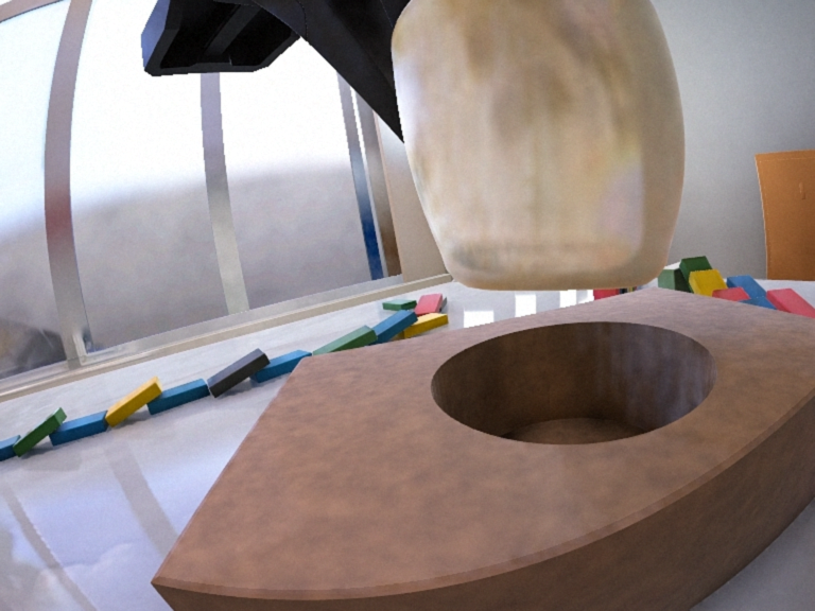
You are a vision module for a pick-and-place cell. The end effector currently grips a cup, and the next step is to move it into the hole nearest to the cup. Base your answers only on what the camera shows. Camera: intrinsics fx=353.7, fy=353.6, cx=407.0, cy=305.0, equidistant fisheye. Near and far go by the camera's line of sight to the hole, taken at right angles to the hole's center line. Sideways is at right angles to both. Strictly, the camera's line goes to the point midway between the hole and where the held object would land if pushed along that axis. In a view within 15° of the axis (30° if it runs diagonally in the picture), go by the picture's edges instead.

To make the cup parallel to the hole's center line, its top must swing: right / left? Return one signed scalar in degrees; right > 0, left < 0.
-4.9

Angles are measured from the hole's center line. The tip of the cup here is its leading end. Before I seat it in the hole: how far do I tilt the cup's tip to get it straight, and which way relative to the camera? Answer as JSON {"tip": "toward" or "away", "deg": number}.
{"tip": "away", "deg": 7.6}

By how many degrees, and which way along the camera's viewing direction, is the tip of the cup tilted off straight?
7.6° toward the camera

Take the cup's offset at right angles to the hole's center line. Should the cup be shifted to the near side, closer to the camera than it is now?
No

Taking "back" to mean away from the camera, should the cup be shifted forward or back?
back
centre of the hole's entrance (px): (573, 361)
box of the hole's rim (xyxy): [431, 321, 717, 444]
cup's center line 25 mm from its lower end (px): (547, 155)
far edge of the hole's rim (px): (569, 323)
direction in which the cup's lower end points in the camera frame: [0.04, 1.00, 0.08]
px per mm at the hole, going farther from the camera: 1.8
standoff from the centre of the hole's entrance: 15.8 mm
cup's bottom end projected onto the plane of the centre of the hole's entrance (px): (562, 366)
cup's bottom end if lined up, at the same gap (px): (567, 283)
